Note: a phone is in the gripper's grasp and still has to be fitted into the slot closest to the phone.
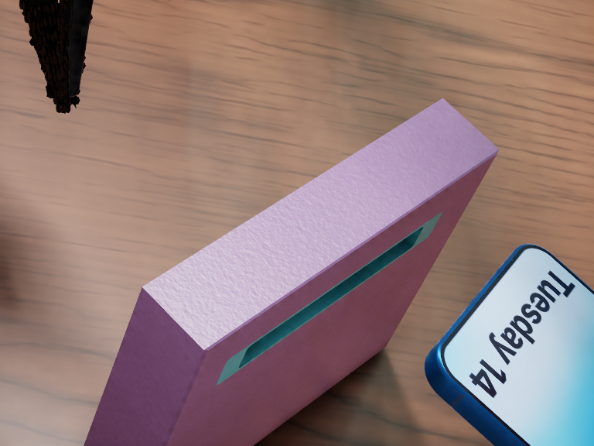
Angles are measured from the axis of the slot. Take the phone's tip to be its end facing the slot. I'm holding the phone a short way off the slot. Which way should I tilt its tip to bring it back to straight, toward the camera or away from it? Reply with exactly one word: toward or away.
away
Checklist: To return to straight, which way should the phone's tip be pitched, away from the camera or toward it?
The tip should be pitched 12° away from the camera.
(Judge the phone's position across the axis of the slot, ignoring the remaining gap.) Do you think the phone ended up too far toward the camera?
Yes
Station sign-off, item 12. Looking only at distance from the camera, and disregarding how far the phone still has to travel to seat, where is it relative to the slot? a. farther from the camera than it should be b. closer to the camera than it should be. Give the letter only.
b
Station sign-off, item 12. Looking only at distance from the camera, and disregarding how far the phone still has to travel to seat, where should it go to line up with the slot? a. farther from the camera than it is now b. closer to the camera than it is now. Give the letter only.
a
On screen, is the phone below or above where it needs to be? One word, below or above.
above
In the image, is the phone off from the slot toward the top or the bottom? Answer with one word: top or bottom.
top
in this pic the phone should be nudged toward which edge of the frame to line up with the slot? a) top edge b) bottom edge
b
